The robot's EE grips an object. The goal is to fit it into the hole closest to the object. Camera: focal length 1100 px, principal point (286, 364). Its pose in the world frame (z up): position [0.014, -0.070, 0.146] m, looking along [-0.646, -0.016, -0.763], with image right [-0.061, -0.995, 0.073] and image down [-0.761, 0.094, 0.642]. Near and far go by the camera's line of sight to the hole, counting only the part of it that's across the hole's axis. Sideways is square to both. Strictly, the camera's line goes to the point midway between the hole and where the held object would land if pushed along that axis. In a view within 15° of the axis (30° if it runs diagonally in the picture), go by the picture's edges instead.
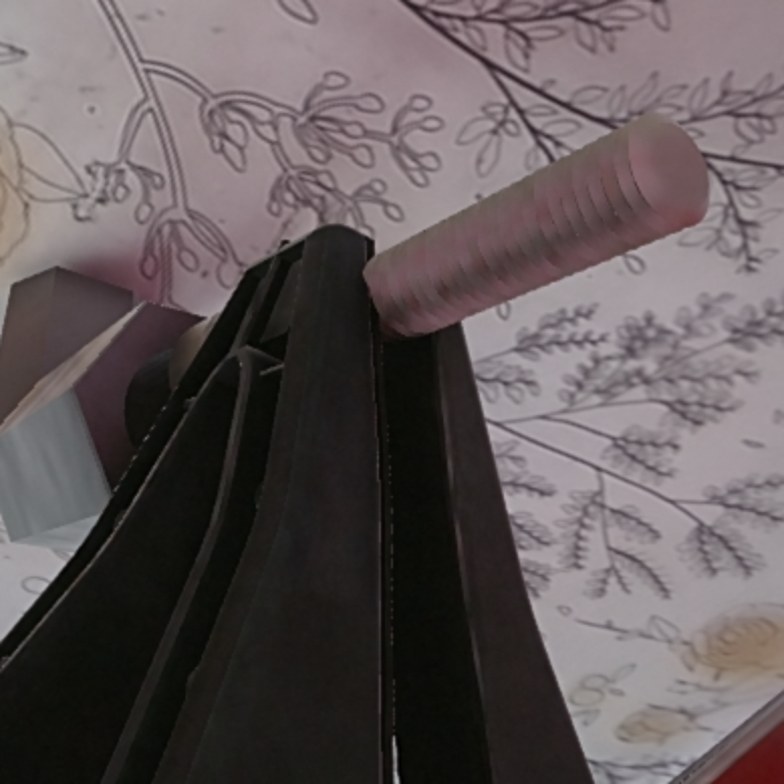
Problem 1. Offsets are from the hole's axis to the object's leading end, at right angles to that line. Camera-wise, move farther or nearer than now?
Nearer
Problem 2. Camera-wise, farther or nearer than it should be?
Farther
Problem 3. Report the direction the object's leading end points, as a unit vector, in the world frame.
[-0.67, 0.55, -0.50]
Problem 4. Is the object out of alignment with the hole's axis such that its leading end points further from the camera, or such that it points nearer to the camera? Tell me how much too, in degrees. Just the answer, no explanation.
Nearer, 6°
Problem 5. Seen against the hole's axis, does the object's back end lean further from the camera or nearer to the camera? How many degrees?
Further, 6°
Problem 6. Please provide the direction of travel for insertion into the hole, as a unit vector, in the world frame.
[-0.69, 0.46, -0.55]
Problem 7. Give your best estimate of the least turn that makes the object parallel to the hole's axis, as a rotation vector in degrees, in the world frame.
[-4, -1, 4]
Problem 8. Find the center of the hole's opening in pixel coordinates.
(189, 414)
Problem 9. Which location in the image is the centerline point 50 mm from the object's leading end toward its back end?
(539, 230)
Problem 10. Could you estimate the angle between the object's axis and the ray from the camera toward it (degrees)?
33°
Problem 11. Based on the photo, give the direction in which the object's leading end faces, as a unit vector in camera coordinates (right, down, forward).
[-0.54, 0.24, 0.81]
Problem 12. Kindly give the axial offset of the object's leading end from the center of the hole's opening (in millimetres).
1 mm
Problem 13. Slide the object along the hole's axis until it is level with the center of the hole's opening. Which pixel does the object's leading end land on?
(213, 381)
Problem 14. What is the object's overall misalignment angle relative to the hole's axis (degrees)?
6°
